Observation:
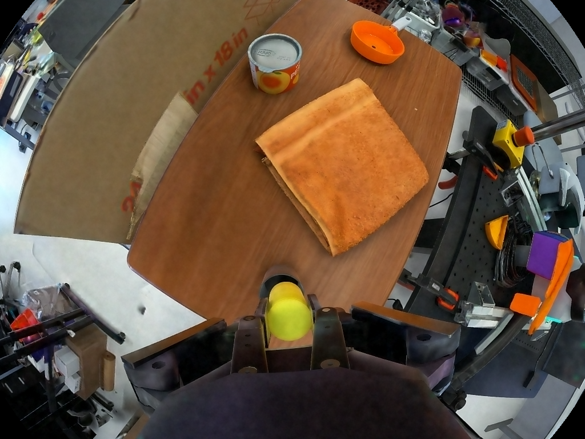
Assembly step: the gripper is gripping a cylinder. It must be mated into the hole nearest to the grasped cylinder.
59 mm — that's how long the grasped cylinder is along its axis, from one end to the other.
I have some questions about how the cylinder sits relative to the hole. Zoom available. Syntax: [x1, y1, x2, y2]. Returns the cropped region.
[220, 240, 320, 340]
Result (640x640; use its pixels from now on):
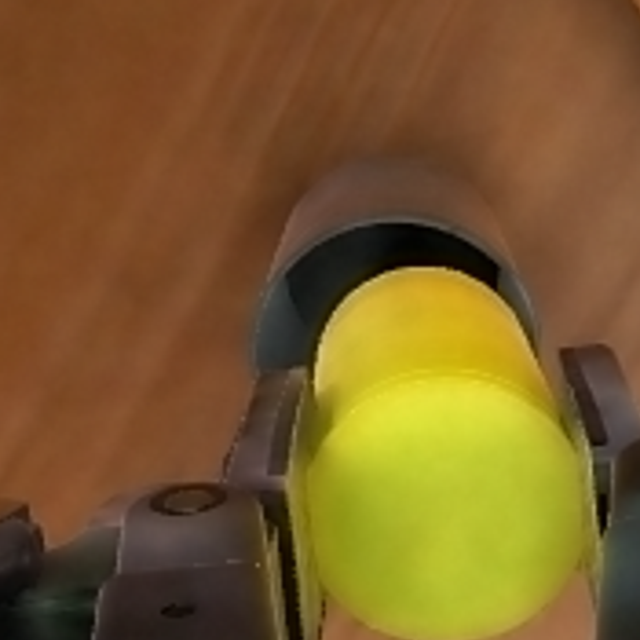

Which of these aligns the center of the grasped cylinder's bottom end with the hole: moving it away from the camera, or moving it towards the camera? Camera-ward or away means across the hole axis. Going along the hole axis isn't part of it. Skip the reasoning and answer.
away

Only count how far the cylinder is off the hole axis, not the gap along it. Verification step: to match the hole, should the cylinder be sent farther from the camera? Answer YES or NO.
YES

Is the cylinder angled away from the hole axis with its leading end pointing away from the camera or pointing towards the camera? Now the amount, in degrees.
away, 2°

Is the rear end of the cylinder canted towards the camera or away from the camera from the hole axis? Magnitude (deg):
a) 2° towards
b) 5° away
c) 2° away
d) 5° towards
a

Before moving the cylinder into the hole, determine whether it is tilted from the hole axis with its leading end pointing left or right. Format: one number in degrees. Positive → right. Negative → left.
-1
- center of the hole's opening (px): [395, 356]
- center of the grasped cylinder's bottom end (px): [423, 368]
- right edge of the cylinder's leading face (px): [529, 360]
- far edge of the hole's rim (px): [404, 484]
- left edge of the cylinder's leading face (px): [316, 374]
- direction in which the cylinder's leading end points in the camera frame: [-0.07, 0.07, 1.00]
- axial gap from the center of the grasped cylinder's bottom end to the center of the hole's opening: 15.4 mm
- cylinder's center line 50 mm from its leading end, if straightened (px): [436, 501]
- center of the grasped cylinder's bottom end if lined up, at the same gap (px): [396, 387]
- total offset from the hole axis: 4.6 mm
